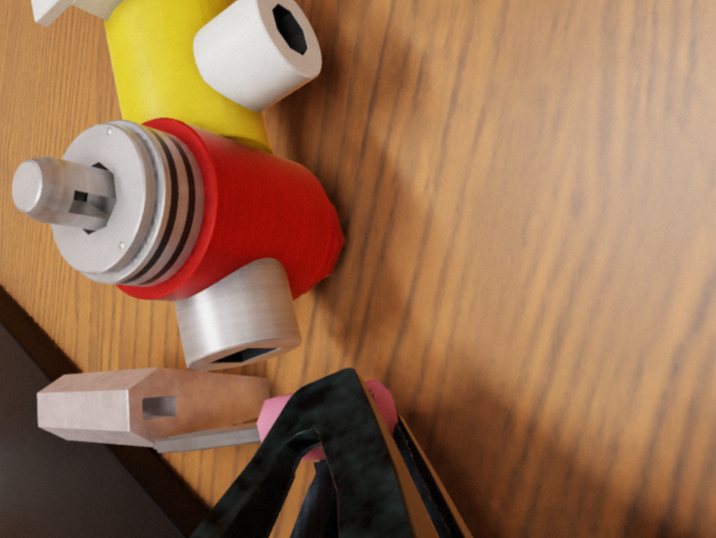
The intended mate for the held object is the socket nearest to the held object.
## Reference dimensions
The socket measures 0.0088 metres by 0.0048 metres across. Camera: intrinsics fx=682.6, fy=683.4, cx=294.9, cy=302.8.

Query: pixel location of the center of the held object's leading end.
(154, 446)
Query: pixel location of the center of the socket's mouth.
(159, 407)
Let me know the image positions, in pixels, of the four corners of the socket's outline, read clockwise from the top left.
(142, 398), (175, 395), (176, 416), (143, 420)
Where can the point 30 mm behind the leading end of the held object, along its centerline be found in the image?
(248, 433)
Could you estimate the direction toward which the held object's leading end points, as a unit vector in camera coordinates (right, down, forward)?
[-0.75, 0.22, 0.63]
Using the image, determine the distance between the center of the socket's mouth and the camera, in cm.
16.0 cm
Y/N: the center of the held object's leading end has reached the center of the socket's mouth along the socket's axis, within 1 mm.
yes
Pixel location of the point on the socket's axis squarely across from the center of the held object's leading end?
(160, 407)
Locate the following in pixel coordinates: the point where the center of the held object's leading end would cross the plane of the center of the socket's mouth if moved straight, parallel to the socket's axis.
(153, 446)
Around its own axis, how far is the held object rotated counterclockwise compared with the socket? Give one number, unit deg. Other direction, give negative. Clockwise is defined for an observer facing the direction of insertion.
8
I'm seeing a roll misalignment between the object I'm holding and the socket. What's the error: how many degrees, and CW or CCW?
8° CCW
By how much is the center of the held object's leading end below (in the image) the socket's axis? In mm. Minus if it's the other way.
8.7
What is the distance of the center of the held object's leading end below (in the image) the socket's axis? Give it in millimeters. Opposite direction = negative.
8.7
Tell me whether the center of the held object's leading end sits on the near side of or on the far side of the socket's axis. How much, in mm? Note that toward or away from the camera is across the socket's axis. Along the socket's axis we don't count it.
near side, 0.7 mm
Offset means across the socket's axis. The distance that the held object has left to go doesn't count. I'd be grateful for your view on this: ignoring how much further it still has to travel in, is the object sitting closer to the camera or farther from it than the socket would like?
closer
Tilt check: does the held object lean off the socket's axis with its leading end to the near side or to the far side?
near side
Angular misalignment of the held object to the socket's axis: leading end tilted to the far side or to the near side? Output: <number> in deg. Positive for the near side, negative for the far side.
6
